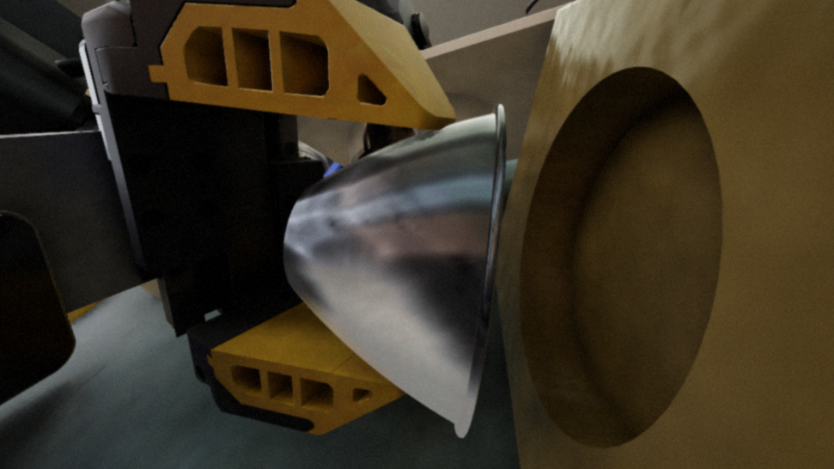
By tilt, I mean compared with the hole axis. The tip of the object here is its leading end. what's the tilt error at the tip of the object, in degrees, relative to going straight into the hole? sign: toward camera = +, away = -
+4°
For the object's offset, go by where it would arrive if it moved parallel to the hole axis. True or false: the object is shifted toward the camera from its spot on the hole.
False
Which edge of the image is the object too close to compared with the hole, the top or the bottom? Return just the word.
bottom
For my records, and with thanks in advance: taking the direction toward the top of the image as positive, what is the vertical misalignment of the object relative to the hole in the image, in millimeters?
-6 mm
